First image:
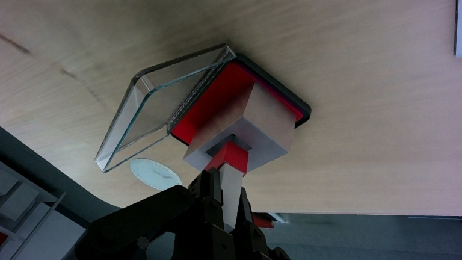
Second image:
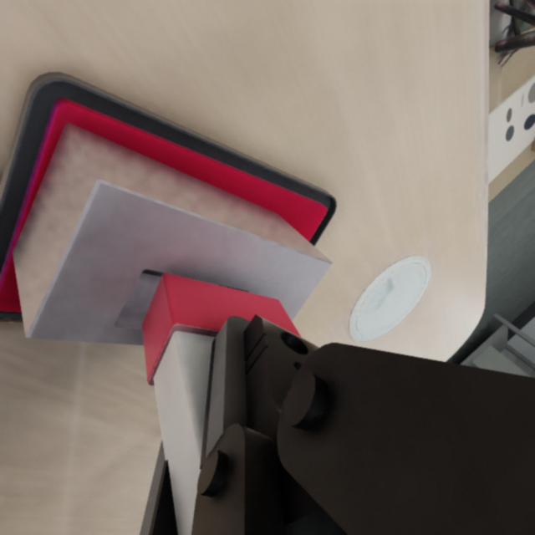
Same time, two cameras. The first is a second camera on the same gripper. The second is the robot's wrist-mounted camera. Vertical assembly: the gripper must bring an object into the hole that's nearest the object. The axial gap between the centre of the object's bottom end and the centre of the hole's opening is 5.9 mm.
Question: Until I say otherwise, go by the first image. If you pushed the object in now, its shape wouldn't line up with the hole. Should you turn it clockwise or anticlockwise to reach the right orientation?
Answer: Turn it clockwise.

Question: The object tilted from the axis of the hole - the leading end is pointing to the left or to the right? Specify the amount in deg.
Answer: left, 5°

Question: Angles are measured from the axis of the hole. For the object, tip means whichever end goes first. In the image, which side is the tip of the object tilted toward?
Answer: Left

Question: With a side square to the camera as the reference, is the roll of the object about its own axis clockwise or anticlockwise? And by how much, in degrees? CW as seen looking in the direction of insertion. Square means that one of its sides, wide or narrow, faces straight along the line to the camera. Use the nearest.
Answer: clockwise, 24°

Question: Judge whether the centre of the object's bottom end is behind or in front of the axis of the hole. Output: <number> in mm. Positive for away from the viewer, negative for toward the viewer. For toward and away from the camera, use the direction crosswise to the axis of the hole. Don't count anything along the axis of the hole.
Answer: +5.6

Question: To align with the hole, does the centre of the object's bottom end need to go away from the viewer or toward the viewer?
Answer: toward

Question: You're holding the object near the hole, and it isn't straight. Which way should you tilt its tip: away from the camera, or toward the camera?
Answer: toward

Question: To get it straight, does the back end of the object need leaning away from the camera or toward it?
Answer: Away from the camera

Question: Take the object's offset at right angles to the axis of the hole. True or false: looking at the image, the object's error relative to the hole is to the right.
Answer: True

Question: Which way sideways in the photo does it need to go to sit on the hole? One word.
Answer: left
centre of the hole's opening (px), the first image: (227, 150)
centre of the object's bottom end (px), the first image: (225, 160)
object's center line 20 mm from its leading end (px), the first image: (221, 180)
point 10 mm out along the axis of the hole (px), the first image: (223, 160)
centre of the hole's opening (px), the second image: (187, 307)
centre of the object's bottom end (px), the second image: (213, 312)
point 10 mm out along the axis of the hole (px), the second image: (201, 329)
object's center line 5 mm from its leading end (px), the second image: (217, 322)
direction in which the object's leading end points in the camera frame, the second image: [-0.32, -0.50, 0.81]
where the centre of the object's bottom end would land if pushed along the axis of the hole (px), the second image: (205, 300)
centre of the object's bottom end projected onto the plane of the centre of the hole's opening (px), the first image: (227, 154)
